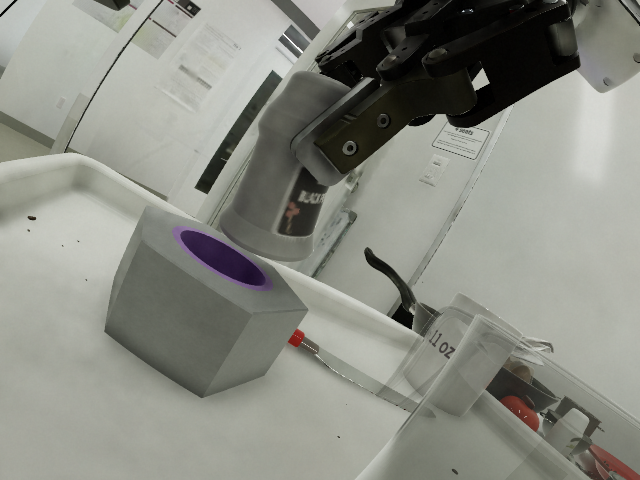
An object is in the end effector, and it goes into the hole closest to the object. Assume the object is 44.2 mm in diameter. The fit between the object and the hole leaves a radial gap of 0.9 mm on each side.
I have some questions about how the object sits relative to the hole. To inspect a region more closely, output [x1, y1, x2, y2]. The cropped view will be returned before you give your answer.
[80, 30, 460, 410]
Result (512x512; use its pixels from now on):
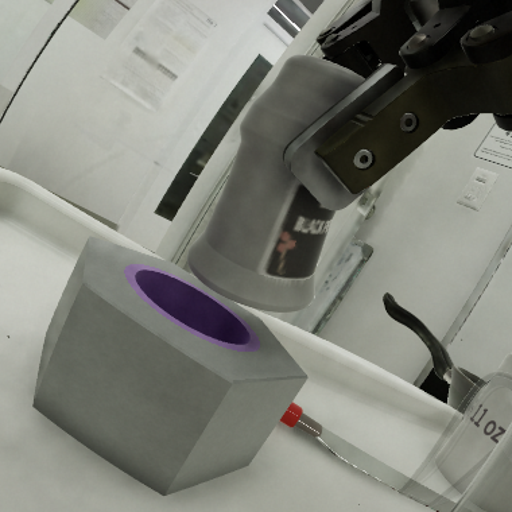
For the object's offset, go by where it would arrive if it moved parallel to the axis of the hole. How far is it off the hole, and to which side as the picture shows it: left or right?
11.4 mm to the right
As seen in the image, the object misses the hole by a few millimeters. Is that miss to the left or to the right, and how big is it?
To the right, 11.4 mm
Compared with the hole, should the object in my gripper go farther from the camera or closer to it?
It should go farther from the camera.
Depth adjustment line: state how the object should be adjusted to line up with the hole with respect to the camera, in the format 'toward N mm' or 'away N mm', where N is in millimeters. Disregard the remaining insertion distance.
away 3.5 mm
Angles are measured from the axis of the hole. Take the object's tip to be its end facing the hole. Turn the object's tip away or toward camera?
toward
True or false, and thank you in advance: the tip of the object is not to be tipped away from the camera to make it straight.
True
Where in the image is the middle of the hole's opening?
x=193, y=305
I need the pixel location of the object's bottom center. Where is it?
x=250, y=275
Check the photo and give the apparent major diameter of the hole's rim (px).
132 px
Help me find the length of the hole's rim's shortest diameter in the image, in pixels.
36 px
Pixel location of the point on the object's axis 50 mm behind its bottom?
x=307, y=132
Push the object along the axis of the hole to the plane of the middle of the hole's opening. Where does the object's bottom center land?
x=220, y=324
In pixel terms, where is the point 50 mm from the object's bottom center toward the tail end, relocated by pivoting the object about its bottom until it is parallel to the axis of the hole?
x=331, y=149
